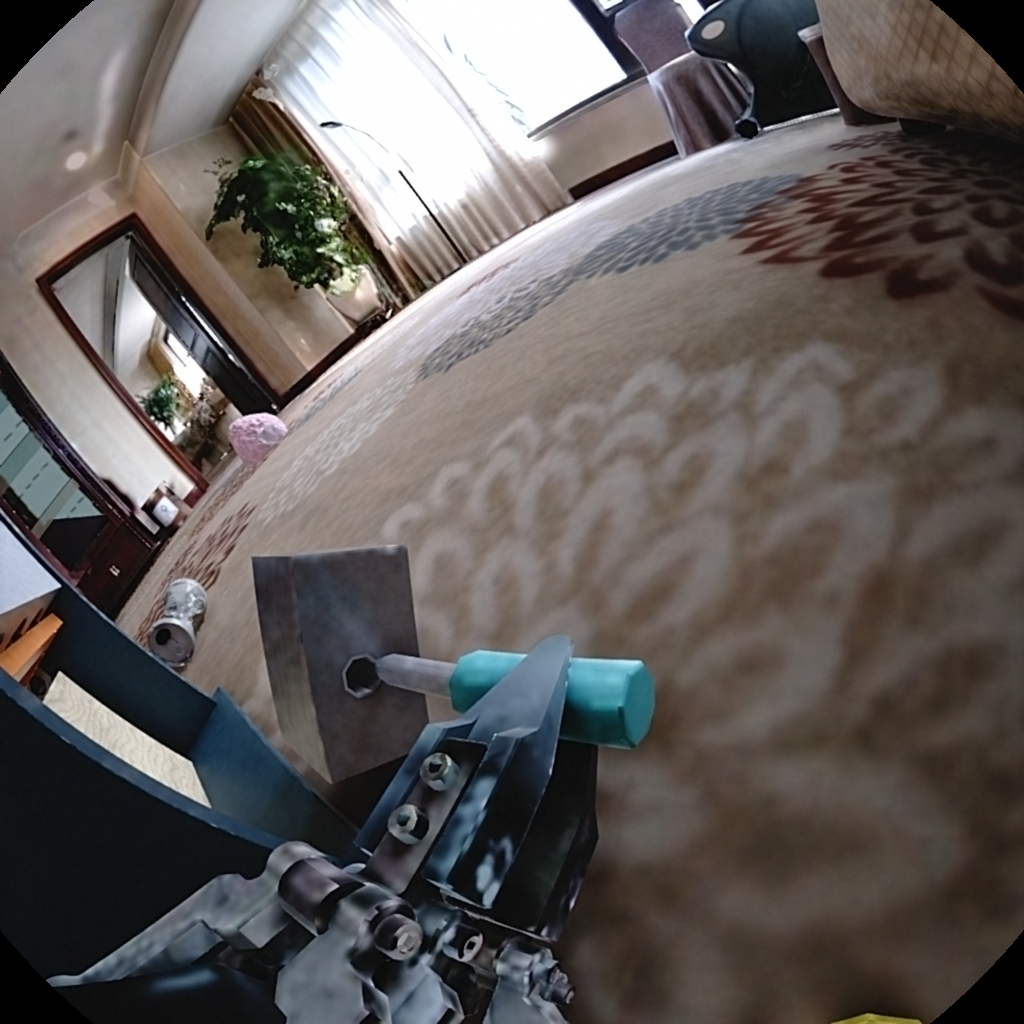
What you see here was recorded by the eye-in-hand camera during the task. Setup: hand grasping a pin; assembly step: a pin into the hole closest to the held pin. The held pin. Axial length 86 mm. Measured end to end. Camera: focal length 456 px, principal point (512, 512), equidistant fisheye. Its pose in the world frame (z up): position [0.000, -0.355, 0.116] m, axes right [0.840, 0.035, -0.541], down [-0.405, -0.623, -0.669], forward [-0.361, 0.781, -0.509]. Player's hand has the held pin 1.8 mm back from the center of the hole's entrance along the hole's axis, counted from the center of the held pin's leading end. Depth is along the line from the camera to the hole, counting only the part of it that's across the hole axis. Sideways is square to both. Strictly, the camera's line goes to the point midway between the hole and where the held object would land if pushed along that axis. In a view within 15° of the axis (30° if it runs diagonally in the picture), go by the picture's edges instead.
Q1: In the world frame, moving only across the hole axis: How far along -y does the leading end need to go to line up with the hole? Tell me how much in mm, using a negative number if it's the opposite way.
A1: +4.9

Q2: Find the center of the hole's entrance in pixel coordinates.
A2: (362, 675)

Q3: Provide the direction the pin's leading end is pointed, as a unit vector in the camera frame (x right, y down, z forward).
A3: [-0.79, 0.12, 0.61]

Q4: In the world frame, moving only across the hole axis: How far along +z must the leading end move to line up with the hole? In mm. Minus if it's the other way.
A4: +2.8

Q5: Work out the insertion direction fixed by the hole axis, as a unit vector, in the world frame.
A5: [-0.90, 0.45, 0.00]

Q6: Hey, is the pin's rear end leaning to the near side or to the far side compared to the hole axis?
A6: Far side

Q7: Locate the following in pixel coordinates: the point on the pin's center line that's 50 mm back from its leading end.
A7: (501, 689)

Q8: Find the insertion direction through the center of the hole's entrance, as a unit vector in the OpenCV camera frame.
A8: [-0.74, 0.08, 0.67]

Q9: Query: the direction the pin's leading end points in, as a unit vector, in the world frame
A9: [-0.93, 0.37, 0.04]

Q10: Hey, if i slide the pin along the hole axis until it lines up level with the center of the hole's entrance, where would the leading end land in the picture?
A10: (377, 665)

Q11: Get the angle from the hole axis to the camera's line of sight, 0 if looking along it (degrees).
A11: 31°

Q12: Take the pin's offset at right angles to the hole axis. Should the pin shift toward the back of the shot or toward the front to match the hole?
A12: Toward the front

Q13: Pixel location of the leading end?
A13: (380, 666)

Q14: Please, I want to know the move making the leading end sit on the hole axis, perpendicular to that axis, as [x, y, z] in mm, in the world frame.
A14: [-2.5, -4.9, 2.8]

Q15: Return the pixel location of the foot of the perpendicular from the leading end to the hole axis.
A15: (365, 677)
